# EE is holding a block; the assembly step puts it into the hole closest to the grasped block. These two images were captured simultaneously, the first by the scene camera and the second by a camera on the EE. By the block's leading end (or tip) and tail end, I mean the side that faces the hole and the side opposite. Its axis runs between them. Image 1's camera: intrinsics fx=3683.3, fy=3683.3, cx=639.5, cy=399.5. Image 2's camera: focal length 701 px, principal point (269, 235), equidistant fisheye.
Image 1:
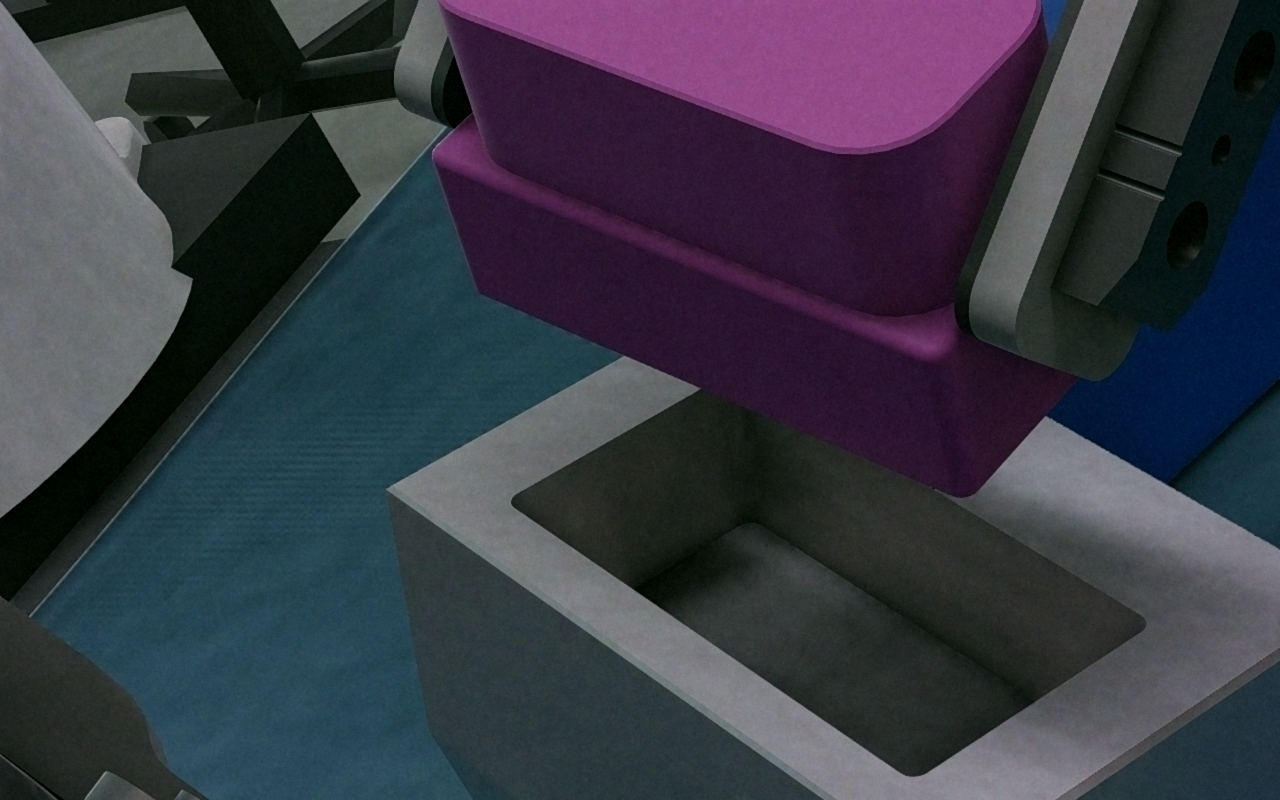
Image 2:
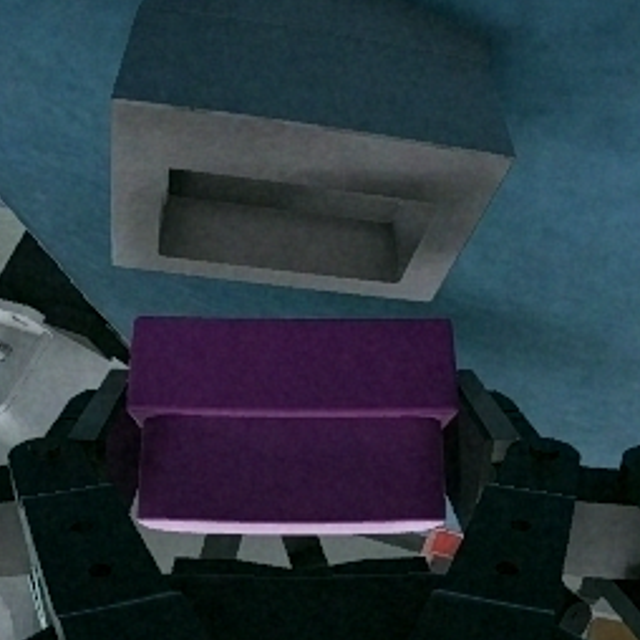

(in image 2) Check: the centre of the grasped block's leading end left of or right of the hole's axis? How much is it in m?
right, 0.0001 m
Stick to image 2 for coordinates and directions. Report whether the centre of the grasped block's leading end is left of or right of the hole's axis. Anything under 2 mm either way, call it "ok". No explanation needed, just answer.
ok
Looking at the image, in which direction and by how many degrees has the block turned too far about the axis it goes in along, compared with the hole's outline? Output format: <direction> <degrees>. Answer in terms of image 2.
counterclockwise 10
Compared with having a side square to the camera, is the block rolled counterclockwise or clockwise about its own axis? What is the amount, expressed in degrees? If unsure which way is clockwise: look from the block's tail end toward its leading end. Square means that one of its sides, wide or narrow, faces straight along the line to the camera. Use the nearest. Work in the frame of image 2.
clockwise, 1 degree
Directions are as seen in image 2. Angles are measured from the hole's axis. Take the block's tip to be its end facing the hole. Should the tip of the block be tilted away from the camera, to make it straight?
Yes
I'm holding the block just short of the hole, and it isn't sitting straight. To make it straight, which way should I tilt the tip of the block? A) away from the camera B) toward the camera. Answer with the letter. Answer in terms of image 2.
A
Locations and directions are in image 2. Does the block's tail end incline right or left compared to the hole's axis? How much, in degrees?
0 degrees
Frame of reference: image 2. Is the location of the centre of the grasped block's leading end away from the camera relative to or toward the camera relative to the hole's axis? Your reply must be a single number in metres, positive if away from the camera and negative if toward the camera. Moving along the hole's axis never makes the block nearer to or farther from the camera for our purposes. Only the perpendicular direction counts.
-0.0016
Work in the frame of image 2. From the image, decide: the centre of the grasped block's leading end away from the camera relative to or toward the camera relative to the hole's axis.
toward
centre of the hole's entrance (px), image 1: (817, 559)
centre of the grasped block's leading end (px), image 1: (804, 292)
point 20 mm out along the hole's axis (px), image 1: (802, 403)
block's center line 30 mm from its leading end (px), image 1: (744, 59)
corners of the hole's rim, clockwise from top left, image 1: (504, 500), (735, 369), (1154, 623), (913, 782)
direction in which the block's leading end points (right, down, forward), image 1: [0.21, 0.70, 0.68]
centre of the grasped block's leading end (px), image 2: (292, 344)
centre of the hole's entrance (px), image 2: (292, 231)
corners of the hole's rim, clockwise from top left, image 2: (163, 167), (440, 204), (398, 284), (157, 255)
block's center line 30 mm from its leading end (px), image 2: (291, 486)
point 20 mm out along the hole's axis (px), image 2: (291, 300)
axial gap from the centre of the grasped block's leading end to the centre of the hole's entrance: 0.0324 m
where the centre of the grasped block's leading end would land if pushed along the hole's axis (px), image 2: (292, 226)
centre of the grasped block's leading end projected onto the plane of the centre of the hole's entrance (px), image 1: (828, 551)
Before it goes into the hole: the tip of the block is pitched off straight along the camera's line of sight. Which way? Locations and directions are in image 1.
Away from the lens
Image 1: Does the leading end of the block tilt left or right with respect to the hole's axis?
right
